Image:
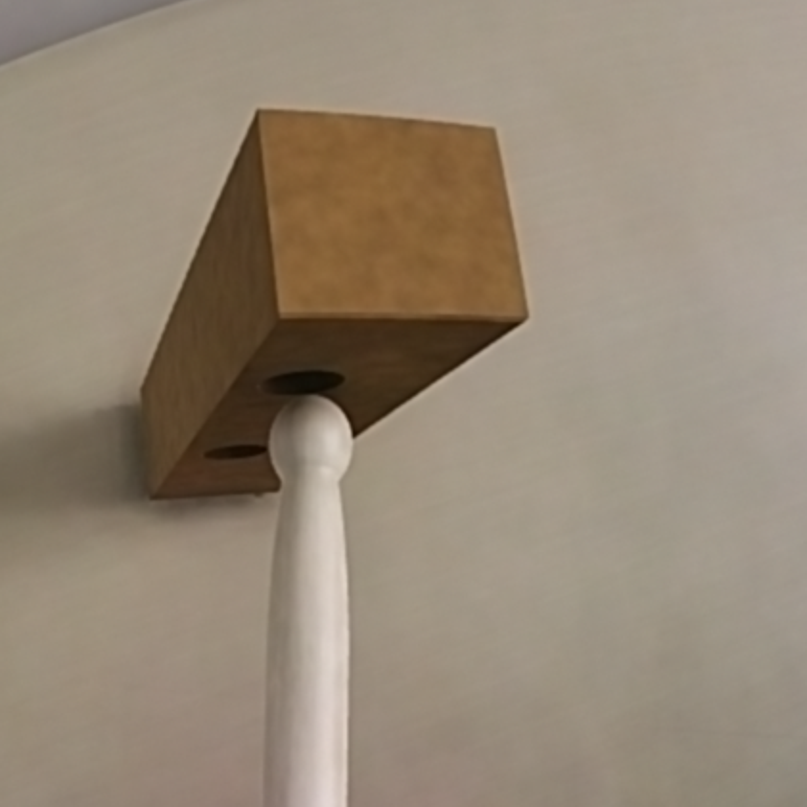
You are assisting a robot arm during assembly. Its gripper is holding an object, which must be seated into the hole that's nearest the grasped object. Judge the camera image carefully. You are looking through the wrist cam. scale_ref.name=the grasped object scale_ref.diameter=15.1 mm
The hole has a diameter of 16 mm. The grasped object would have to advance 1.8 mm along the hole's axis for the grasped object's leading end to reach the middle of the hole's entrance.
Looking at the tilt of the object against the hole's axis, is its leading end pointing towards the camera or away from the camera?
Away

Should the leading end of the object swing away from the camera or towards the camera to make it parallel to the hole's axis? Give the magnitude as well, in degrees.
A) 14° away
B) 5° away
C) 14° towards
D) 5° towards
C

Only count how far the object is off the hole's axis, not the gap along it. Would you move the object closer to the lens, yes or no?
Yes

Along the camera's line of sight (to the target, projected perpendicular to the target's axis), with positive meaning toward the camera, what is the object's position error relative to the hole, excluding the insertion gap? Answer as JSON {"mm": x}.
{"mm": -5}

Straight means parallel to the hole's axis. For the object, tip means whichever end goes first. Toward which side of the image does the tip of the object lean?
Right

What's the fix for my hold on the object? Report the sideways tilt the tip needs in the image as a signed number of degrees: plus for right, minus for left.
-6°
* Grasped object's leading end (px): x=311, y=398
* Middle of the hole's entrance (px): x=301, y=383
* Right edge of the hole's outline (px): x=345, y=378
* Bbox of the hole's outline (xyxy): [257, 370, 344, 394]
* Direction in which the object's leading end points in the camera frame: [0.03, -0.97, 0.24]
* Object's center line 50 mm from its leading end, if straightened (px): x=339, y=665
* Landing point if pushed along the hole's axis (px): x=310, y=389
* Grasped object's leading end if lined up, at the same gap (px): x=302, y=392
